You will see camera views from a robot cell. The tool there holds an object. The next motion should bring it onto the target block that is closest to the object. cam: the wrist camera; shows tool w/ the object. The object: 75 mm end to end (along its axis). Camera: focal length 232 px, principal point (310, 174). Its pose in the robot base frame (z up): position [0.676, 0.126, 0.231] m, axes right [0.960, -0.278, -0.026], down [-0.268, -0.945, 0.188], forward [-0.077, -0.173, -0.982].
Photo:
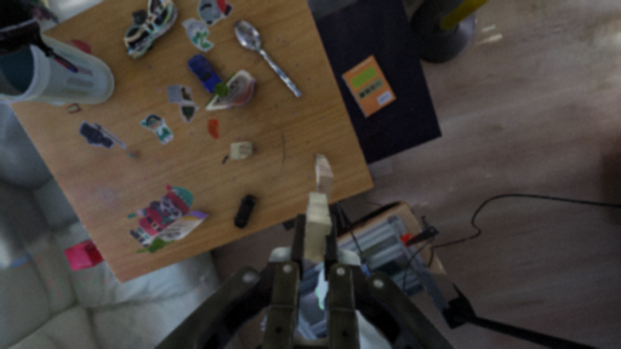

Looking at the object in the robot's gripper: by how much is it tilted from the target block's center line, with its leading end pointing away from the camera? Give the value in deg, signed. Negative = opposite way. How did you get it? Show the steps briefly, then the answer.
If it were straight, the object would be seen about 18° from end-on
It's seen about 17° from end-on
Its tail end leans 18 - 17 = 1° towards the camera, so its leading end points away from the camera
Answer: 1
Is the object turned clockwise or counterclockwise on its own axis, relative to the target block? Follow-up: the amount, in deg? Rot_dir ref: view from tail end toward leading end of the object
clockwise, 3°
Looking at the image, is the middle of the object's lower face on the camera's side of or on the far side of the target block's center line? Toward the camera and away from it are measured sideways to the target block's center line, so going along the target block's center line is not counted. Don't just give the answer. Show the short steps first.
Leading end at (315, 205), target block at (325, 188)
Gap along the axis ≈ 24.5 mm
Pushed straight on, it lands at (315, 198)
Its miss has a component of 9.2 px away from the camera
Scale that way ≈ 0.94 px/mm
Offset = 9.2 / 0.94 = 9.8 mm
Answer: far side
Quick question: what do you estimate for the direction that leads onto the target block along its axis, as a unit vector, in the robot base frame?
[0.00, 0.00, -1.00]
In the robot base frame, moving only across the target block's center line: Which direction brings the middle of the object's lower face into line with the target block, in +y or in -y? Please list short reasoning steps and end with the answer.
Move right ≈ 10.5 mm, along [0.98, -0.22, 0.00]
Move away from the camera ≈ -9.8 mm, along [-0.22, -0.98, 0.00]
y: 10.5 × -0.22 + -9.8 × -0.98 = 7.3 mm
Answer: +y
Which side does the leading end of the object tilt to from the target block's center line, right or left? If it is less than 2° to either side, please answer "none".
none
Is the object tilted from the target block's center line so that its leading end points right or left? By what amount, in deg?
left, 1°
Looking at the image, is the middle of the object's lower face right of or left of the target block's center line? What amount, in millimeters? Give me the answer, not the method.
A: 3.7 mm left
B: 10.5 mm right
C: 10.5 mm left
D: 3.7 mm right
C
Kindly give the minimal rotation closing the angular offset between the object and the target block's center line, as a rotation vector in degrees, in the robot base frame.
[1, -1, 0]
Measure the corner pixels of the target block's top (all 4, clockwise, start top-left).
(319, 175), (334, 177), (331, 200), (316, 199)
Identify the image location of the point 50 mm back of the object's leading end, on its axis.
(315, 226)
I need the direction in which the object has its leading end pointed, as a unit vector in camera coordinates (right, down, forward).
[0.02, -0.17, 0.99]
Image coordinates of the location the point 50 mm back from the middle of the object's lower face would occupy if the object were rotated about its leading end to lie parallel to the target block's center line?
(315, 227)
